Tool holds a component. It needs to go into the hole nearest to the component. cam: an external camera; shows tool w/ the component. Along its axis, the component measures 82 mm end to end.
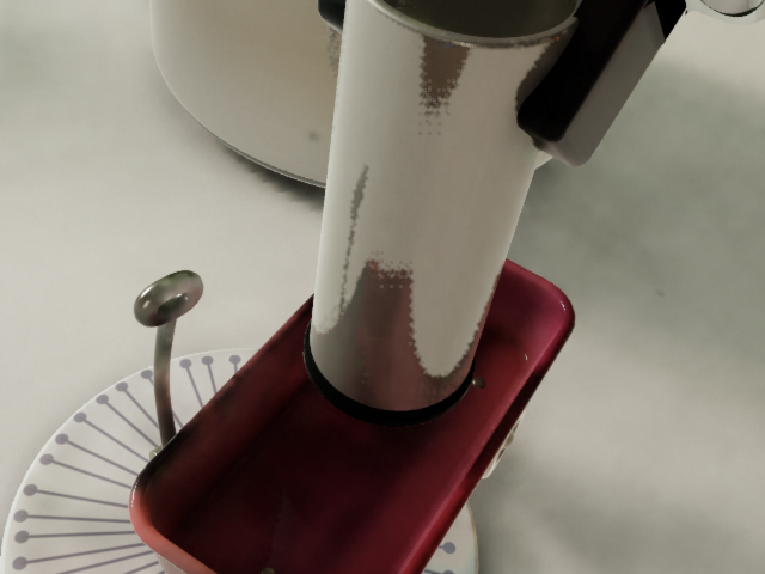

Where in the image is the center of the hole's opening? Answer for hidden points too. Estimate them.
(382, 390)
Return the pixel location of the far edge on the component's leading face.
(403, 295)
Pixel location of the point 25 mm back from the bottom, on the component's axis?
(407, 270)
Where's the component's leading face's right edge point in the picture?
(472, 375)
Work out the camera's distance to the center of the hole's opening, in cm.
18.0 cm
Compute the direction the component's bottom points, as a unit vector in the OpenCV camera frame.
[-0.13, 0.67, 0.73]
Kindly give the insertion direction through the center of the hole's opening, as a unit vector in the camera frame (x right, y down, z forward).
[-0.15, 0.68, 0.72]
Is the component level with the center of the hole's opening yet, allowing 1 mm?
no
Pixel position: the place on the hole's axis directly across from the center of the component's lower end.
(384, 380)
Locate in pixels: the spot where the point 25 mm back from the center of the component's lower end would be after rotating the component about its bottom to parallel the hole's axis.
(409, 268)
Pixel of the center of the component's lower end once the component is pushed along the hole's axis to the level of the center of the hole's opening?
(386, 366)
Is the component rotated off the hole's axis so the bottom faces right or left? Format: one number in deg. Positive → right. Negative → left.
1
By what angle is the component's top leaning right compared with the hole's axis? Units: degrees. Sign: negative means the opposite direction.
-1
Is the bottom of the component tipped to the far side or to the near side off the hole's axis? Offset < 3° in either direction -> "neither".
neither
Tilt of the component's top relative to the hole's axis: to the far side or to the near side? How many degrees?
near side, 1°
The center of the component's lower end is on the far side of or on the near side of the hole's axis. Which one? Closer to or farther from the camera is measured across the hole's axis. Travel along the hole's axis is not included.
far side
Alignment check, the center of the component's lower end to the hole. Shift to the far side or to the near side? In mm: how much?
near side, 6.1 mm
